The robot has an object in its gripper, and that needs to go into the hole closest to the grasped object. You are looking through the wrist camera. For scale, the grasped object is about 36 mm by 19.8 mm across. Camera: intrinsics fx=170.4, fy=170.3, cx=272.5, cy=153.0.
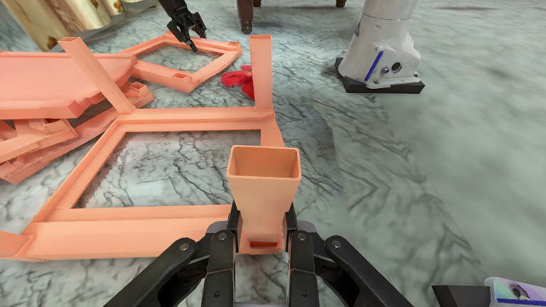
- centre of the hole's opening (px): (262, 237)
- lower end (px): (262, 232)
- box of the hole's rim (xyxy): [247, 228, 278, 247]
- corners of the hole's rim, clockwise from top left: (248, 229), (277, 228), (278, 246), (247, 247)
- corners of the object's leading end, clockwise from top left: (248, 224), (277, 224), (277, 242), (247, 241)
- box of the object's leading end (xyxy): [247, 224, 277, 242]
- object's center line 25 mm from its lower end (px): (262, 227)
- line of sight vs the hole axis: 13 degrees
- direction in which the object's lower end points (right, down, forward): [-0.05, 0.60, 0.80]
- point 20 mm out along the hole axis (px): (262, 233)
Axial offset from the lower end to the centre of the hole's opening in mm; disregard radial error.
Hard to tell when looking along the axis: about 0 to 24 mm. A look from the side would settle it.
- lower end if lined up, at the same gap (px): (262, 237)
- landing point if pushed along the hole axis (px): (262, 233)
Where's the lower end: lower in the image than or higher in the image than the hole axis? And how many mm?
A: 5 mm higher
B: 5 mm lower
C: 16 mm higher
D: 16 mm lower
A
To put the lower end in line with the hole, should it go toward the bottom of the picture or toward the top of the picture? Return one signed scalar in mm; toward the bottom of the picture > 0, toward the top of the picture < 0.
5
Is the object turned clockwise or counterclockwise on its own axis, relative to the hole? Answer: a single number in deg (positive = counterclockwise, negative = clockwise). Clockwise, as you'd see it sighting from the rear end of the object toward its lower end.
-3
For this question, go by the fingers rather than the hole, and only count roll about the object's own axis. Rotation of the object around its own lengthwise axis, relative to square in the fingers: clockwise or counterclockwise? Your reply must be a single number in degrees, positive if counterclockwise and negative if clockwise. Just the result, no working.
-2
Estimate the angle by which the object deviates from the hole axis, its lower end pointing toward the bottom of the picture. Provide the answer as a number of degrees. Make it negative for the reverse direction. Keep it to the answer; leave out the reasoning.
-2
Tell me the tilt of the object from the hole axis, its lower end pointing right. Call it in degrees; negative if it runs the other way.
-3
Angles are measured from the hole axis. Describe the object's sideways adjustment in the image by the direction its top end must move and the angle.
Left, 3°
